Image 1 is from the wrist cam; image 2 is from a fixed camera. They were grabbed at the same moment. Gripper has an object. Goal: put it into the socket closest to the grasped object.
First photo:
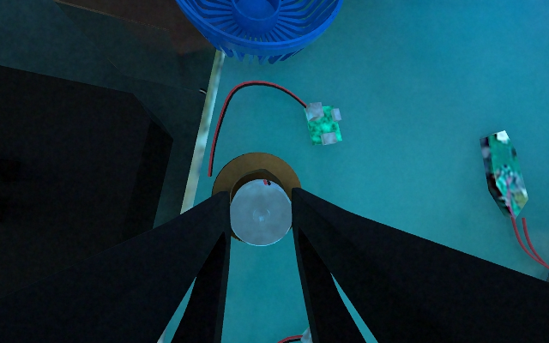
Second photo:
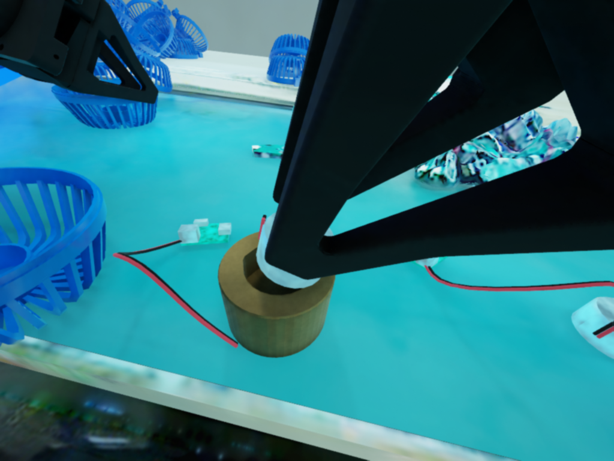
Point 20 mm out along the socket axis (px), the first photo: (263,196)
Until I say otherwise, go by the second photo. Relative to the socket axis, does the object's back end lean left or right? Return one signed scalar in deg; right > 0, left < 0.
12
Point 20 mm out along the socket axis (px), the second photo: (278,218)
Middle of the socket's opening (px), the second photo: (278,264)
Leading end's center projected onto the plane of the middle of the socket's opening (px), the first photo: (260,207)
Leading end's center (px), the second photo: (291,257)
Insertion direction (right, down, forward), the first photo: [-0.15, 0.12, 0.98]
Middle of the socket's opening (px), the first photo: (258,197)
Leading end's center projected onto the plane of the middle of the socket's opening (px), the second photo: (291,264)
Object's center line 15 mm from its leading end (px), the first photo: (261,218)
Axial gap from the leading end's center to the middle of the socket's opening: 3.4 mm
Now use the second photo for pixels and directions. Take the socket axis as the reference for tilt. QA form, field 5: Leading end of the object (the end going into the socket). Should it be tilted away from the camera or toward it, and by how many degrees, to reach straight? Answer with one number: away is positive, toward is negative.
-5°
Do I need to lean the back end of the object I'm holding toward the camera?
No.
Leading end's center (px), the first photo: (260,207)
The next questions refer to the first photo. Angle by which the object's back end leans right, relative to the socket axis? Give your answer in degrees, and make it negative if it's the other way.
-4
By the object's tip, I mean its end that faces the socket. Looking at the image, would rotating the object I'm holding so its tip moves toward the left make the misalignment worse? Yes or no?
No
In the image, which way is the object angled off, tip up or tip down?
Tip up
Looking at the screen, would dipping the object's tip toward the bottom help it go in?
Yes
